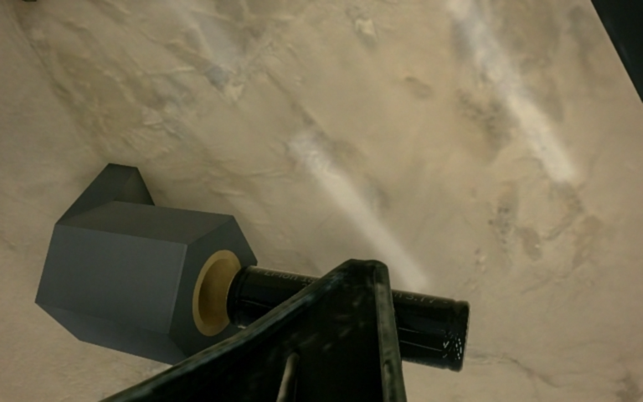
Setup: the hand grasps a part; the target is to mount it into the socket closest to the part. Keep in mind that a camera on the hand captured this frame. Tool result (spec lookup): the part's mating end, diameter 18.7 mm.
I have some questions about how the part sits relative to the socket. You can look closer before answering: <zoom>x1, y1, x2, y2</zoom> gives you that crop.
<zoom>140, 12, 530, 402</zoom>
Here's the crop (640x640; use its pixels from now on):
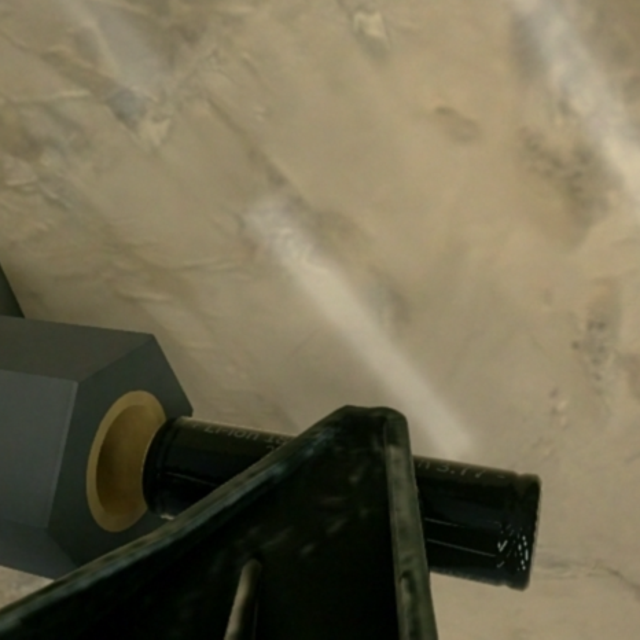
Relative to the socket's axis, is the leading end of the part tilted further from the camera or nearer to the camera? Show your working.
If it were straight, the part would be seen about 60° from end-on
It's seen about 63° from end-on
Its back end leans 63 - 60 = 3° further from the camera, so its leading end points nearer to the camera
Final answer: Nearer
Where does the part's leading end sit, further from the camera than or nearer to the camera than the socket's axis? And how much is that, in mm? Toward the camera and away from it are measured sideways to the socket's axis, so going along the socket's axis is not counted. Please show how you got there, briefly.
Leading end at (161, 464), socket at (130, 460)
Gap along the axis ≈ 2.8 mm
Pushed straight in, it lands at (148, 461)
Its miss has a component of 18.0 px further from the camera
Scale that way ≈ 2.9 px/mm
Offset = 18.0 / 2.9 = 6.2 mm
Final answer: 6.2 mm further
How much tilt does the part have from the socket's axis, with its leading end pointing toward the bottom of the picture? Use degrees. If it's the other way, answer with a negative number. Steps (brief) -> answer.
Leading end at (161, 464)
50 mm back along its center line: (431, 516)
If it were straight, that would be at (428, 514)
The difference has a component of 1.4 px toward the bottom of the picture
At about 6.31 px/mm, that's 1.4 / 6.31 = 0.2 mm
Its back end leans asin(0.2 / 50) = 0° that way
Final answer: 0
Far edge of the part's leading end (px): (182, 468)
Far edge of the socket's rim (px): (158, 465)
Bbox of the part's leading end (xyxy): [135, 414, 185, 513]
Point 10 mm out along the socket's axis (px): (179, 469)
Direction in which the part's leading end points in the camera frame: [-0.94, -0.11, 0.33]
